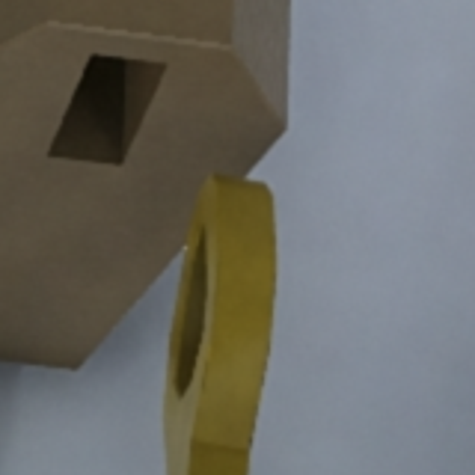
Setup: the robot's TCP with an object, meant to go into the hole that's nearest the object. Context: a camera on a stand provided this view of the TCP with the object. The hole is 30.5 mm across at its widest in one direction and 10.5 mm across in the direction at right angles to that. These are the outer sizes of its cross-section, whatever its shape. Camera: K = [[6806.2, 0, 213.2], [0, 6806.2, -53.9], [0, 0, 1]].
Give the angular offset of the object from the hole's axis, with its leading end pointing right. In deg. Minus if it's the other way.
3
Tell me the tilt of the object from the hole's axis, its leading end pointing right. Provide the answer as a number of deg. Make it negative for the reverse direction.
3
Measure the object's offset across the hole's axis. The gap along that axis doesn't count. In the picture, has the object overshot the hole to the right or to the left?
It has overshot to the right.
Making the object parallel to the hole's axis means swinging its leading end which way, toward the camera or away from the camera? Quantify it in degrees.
away, 1°
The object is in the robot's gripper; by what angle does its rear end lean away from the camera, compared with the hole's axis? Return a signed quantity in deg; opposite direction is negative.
1
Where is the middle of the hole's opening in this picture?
(106, 110)
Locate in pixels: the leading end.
(233, 186)
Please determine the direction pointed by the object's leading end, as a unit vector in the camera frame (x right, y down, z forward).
[0.08, -0.88, 0.47]
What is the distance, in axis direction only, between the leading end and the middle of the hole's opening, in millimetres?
9.8 mm
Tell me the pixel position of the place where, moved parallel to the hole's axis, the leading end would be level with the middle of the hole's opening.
(235, 121)
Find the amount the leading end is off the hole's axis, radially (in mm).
17.5 mm
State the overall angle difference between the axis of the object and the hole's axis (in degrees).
3°
